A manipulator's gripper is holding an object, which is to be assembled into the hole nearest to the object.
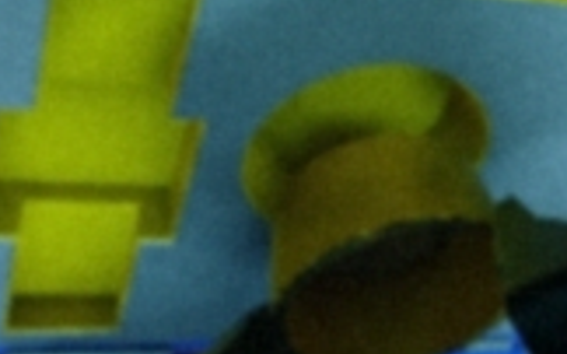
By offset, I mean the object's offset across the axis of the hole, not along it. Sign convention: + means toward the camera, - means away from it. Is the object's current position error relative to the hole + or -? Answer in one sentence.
The error is -.
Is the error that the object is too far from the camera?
Yes
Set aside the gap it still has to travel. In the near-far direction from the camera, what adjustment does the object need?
Move it nearer the camera.
